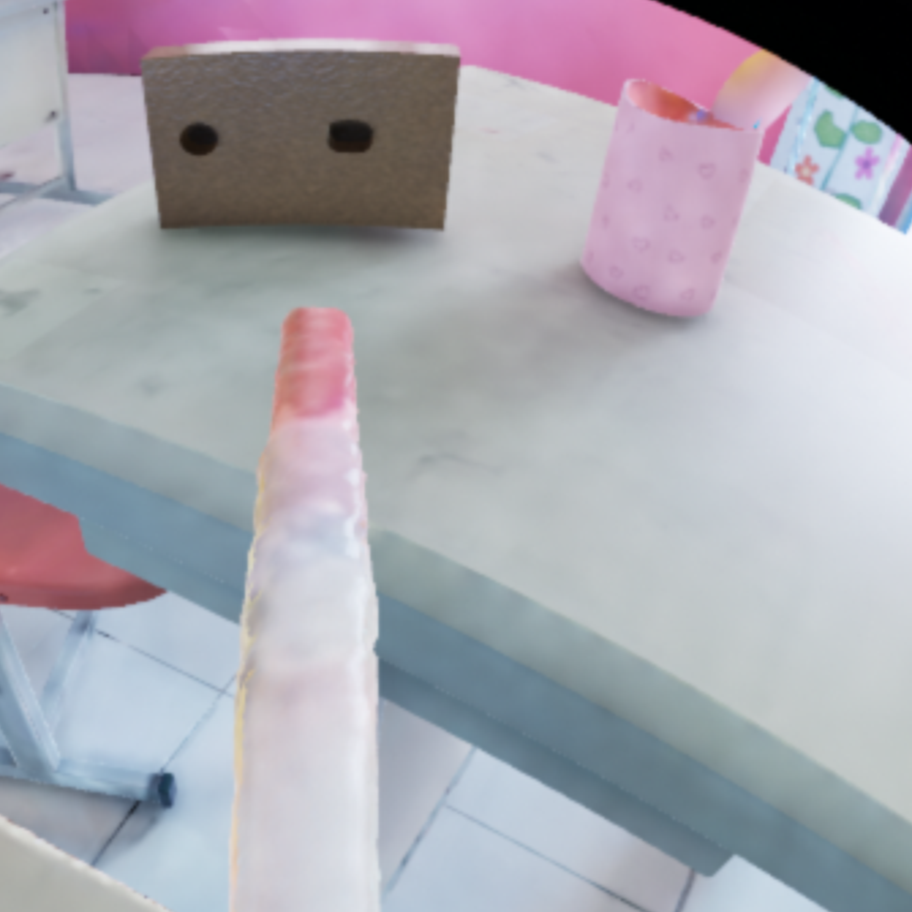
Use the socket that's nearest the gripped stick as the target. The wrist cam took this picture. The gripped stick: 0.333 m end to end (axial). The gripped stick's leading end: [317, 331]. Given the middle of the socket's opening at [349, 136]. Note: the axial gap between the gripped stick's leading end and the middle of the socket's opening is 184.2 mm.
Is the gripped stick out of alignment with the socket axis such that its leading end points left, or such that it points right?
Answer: left

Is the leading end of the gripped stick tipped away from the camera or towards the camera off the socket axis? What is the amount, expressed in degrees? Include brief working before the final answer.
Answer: Leading end at [317, 331]
50 mm back along its center line: [313, 418]
If it were straight, that would be at [301, 437]
The difference has a component of 19.6 px towards the camera
At about 3.35 px/mm, that's 19.6 / 3.35 = 5.9 mm
Its tail end leans asin(5.9 / 50) = 7° that way, so its leading end points away from the camera
Answer: away, 7 degrees

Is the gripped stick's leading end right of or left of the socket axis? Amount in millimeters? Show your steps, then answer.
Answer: Leading end at [317, 331], socket at [349, 136]
Gap along the axis ≈ 184.2 mm
Pushed straight in, it lands at [348, 136]
Its miss has a component of 0.4 px left
Scale that way ≈ 2.33 px/mm
Offset = 0.4 / 2.33 = 0.2 mm
Answer: left, 0.2 mm

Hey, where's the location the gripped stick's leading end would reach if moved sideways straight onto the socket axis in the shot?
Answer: [317, 331]
